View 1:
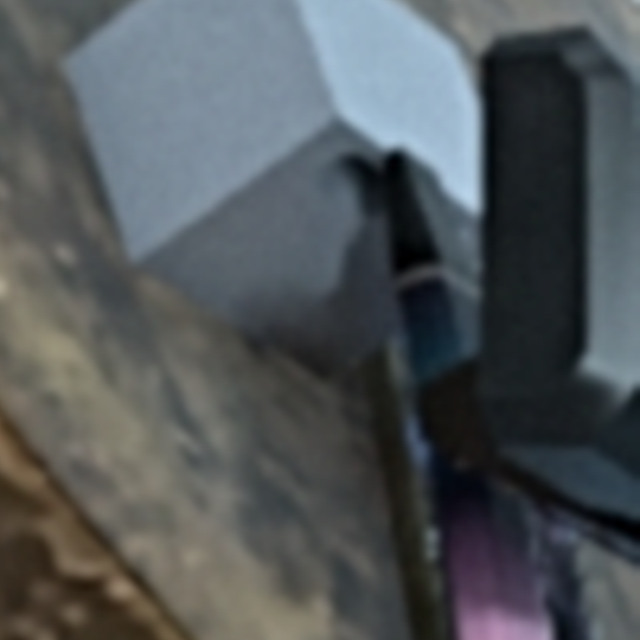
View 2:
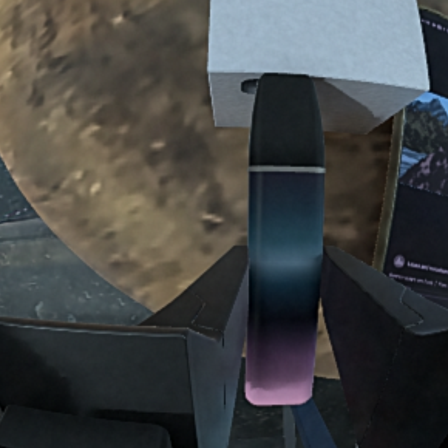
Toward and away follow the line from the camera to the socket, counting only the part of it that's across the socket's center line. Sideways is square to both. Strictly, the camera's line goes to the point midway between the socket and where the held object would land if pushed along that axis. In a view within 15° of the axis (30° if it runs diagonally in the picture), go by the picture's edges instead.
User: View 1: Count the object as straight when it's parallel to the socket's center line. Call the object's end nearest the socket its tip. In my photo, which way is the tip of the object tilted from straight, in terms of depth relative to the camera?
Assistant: Toward the camera

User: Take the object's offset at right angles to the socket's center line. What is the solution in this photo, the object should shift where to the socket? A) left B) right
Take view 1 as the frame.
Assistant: A

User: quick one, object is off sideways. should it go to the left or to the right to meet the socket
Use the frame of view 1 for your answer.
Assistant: to the left

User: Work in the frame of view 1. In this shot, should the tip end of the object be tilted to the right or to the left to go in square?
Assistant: It should be tilted to the left.

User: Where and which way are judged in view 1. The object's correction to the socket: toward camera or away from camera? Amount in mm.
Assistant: Away from camera, 4.1 mm.

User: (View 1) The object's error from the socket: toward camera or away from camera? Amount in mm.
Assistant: Toward camera, 4.1 mm.
